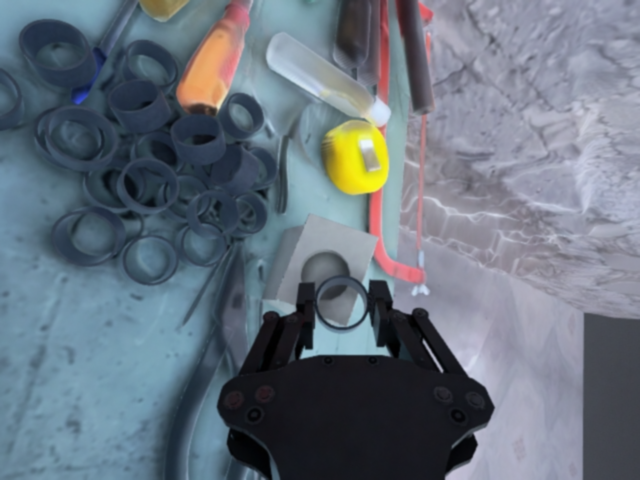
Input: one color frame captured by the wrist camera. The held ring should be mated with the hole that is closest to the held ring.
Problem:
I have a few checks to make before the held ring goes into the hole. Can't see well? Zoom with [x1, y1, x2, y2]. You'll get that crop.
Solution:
[230, 180, 460, 410]
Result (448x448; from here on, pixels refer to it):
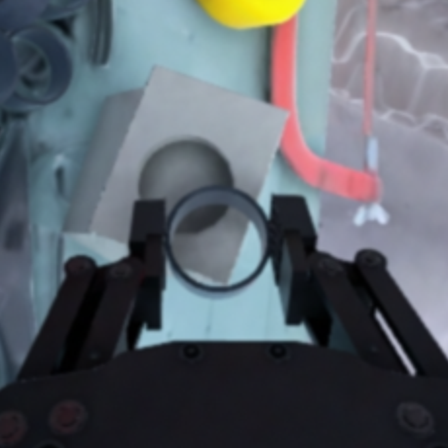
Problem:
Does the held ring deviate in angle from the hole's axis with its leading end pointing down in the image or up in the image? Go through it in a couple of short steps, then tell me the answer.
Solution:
Leading end at (216, 247)
10 mm back along its center line: (217, 240)
If it were straight, that would be at (215, 246)
The difference has a component of 5.9 px up in the image
At about 3.65 px/mm, that's 5.9 / 3.65 = 1.6 mm
Its tail end leans asin(1.6 / 10) = 9° that way, so its leading end points down in the image
Final answer: down
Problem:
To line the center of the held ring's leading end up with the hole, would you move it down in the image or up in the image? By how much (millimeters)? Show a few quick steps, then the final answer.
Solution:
Leading end at (216, 247), hole at (184, 183)
Gap along the axis ≈ 12.1 mm
Pushed straight in, it lands at (216, 248)
Its miss has a component of 65.4 px down in the image
Scale that way ≈ 3.18 px/mm
Offset = 65.4 / 3.18 = 20.6 mm
Final answer: up, 20.6 mm
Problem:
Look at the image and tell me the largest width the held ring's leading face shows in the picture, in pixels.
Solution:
102 px
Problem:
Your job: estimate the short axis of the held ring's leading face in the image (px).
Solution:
99 px
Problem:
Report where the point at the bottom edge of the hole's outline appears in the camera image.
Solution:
(184, 234)
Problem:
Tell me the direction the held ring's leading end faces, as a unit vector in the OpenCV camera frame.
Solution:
[0.02, 0.39, 0.92]
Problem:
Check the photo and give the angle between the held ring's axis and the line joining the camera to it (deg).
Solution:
12 degrees
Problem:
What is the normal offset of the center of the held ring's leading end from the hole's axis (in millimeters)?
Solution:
22.9 mm
